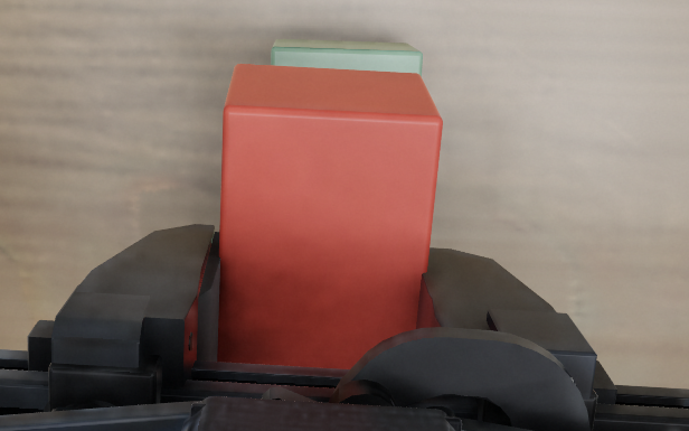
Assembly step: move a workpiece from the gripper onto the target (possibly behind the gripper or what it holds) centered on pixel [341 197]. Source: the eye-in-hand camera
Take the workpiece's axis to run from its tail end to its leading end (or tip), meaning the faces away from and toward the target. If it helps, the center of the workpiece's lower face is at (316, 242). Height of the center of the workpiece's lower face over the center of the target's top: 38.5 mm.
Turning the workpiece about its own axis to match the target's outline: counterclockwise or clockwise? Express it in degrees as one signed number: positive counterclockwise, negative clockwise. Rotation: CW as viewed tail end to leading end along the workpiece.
1
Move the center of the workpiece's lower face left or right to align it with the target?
Right
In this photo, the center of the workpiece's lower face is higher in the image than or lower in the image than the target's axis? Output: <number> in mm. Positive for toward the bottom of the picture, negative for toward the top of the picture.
0
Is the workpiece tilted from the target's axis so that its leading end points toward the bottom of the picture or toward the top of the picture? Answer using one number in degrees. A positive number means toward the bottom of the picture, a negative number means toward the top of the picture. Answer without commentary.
-7
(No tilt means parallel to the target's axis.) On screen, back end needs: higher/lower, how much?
Higher, 7°
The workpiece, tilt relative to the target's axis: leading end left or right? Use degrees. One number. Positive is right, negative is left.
0
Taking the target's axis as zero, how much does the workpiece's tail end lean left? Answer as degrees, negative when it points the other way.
0
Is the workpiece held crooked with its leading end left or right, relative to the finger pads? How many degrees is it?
Left, 1 degree
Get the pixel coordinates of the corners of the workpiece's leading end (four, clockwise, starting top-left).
(234, 61), (421, 72), (389, 402), (223, 394)
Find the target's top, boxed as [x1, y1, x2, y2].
[262, 44, 425, 339]
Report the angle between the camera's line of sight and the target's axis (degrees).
11 degrees
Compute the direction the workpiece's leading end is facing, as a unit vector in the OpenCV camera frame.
[0.00, -0.38, 0.93]
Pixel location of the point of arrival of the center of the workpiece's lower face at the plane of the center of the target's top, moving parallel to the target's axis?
(314, 198)
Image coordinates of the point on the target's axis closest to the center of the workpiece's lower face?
(348, 240)
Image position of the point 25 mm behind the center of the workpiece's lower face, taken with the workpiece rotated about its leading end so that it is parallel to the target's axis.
(318, 282)
